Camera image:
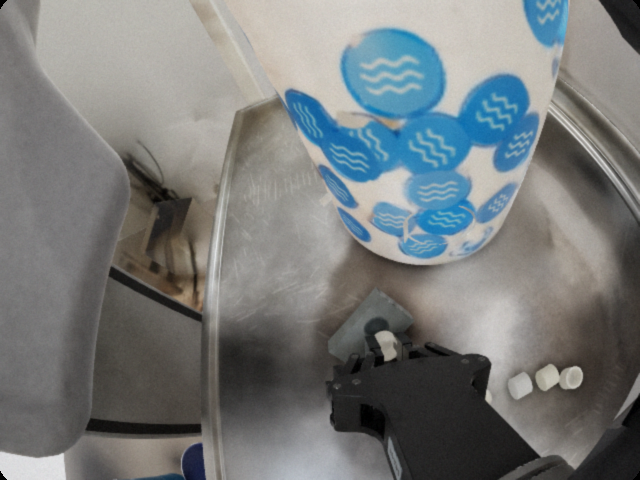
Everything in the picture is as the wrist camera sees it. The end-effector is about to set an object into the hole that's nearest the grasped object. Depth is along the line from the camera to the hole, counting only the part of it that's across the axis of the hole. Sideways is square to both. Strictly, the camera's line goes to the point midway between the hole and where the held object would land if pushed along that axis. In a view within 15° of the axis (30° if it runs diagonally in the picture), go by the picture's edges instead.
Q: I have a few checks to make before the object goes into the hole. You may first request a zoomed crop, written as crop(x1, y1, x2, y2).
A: crop(330, 280, 430, 380)
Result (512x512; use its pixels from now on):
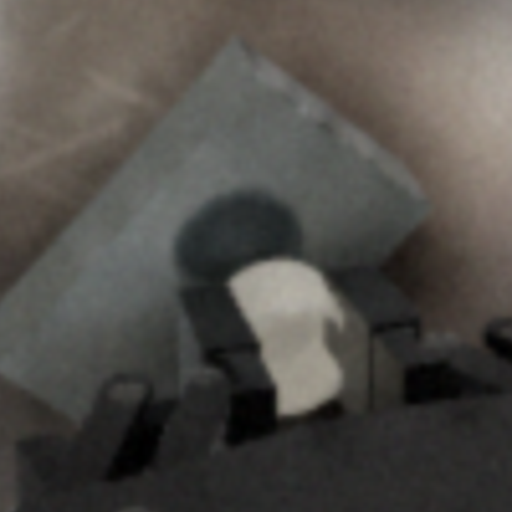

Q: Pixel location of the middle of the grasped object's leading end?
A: (269, 312)

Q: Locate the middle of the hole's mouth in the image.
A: (239, 250)

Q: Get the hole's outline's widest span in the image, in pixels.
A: 134 px

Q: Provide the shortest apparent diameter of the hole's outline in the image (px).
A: 114 px

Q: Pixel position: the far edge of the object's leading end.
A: (288, 361)

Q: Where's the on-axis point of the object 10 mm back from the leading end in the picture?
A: (286, 345)

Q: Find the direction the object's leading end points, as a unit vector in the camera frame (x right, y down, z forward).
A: [-0.03, -0.13, 0.99]

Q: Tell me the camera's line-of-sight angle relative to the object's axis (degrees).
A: 32.2°

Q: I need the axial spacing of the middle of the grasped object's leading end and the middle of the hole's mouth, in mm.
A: 0.6 mm

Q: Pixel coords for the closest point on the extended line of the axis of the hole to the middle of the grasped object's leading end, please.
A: (239, 252)

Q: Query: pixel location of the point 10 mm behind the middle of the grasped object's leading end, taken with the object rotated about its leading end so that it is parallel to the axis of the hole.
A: (283, 346)

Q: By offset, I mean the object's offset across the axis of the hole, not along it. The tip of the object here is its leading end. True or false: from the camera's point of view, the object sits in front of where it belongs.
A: False

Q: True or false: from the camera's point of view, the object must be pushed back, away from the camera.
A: False
